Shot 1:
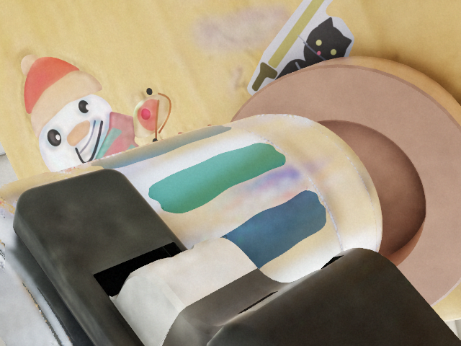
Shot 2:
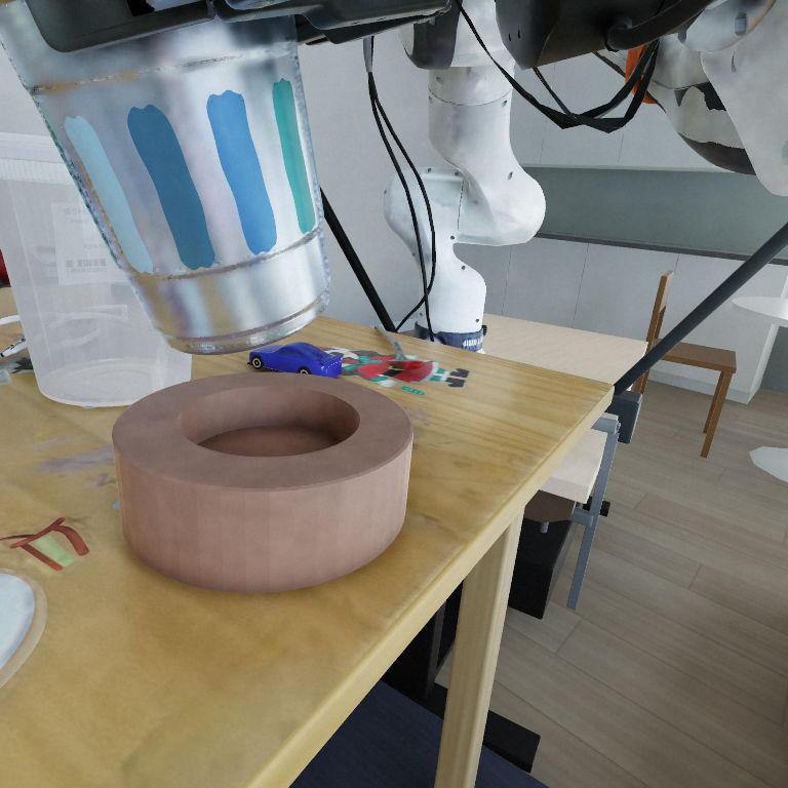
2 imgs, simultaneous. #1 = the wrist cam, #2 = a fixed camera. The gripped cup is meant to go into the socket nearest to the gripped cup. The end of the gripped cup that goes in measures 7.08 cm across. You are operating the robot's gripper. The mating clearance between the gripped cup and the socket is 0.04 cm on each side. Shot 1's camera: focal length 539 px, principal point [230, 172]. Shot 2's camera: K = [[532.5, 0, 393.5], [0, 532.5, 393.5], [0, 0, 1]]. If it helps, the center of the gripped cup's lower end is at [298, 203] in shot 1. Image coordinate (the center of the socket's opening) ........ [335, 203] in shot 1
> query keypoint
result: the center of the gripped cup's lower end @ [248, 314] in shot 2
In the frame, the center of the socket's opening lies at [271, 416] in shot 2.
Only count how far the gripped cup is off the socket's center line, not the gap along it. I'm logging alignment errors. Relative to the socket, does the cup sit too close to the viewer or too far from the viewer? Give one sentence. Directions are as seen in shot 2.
It sits too far from the viewer.
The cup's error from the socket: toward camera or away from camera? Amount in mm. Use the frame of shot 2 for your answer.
Away from camera, 11 mm.
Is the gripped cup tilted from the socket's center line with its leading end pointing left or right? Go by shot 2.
Right
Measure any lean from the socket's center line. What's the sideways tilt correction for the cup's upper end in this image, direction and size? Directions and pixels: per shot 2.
Right, 15°
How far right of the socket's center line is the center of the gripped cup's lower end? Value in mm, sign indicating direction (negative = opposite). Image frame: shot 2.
-9
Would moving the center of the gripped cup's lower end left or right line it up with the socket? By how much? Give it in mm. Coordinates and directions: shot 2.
Right, 9 mm
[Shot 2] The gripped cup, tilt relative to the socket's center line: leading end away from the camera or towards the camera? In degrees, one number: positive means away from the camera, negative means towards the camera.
11
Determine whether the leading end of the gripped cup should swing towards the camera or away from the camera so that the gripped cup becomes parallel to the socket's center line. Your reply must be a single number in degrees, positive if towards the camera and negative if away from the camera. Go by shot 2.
11
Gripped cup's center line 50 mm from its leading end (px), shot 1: [199, 265]
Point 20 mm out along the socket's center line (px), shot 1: [324, 220]
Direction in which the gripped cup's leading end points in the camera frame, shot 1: [0.66, -0.32, 0.68]
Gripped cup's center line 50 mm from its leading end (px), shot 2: [206, 182]
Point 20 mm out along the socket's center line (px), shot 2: [271, 369]
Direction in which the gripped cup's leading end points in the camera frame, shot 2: [0.13, 0.82, 0.56]
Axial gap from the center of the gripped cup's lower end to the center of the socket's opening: 39 mm
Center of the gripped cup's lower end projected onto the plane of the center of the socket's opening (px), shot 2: [249, 406]
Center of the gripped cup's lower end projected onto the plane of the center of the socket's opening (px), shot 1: [325, 173]
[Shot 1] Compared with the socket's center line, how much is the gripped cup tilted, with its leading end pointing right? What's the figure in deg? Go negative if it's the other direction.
18
